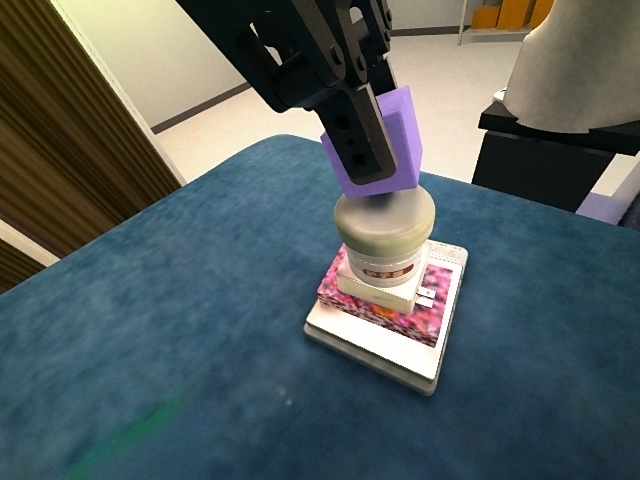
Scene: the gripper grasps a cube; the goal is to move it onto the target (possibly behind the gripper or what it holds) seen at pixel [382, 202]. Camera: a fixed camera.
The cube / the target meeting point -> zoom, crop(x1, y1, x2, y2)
crop(290, 80, 480, 270)
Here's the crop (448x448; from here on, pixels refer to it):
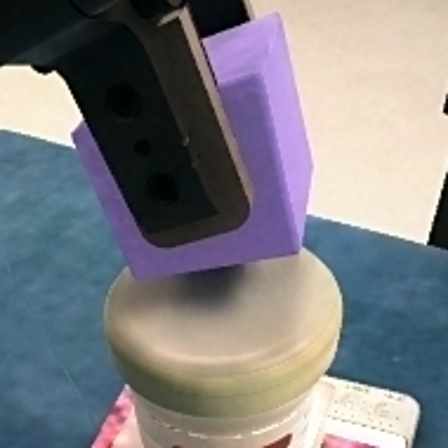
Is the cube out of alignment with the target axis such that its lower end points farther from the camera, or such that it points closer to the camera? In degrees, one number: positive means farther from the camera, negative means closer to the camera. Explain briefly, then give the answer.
Lower end at [225, 224]
10 mm back along its center line: [214, 185]
If it were straight, that would be at [225, 185]
The difference has a component of 3.0 px farther from the camera
At about 2.46 px/mm, that's 3.0 / 2.46 = 1.2 mm
Its back end leans asin(1.2 / 10) = 7° that way, so its lower end points closer to the camera
Answer: -7
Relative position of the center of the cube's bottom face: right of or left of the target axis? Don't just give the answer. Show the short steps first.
Lower end at [225, 224], target at [217, 287]
Gap along the axis ≈ 10.5 mm
Pushed straight on, it lands at [226, 261]
Its miss has a component of 9.6 px right
Scale that way ≈ 4.33 px/mm
Offset = 9.6 / 4.33 = 2.2 mm
Answer: Right
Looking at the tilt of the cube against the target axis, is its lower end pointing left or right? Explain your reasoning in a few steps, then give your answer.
Lower end at [225, 224]
10 mm back along its center line: [214, 185]
If it were straight, that would be at [225, 185]
The difference has a component of 11.1 px left
At about 4.7 px/mm, that's 11.1 / 4.7 = 2.4 mm
Its back end leans asin(2.4 / 10) = 14° that way, so its lower end points right
Answer: Right
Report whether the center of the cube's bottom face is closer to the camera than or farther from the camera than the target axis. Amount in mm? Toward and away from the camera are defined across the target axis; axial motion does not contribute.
9.8 mm farther
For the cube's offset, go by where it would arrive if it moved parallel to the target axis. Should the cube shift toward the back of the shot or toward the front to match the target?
Toward the front
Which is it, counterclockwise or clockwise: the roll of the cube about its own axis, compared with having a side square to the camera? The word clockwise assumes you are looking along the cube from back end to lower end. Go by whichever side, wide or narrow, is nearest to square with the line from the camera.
Clockwise
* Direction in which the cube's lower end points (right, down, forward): [0.40, 0.73, 0.56]
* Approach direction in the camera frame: [0.19, 0.67, 0.72]
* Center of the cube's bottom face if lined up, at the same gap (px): [216, 250]
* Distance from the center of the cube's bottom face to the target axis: 10.0 mm
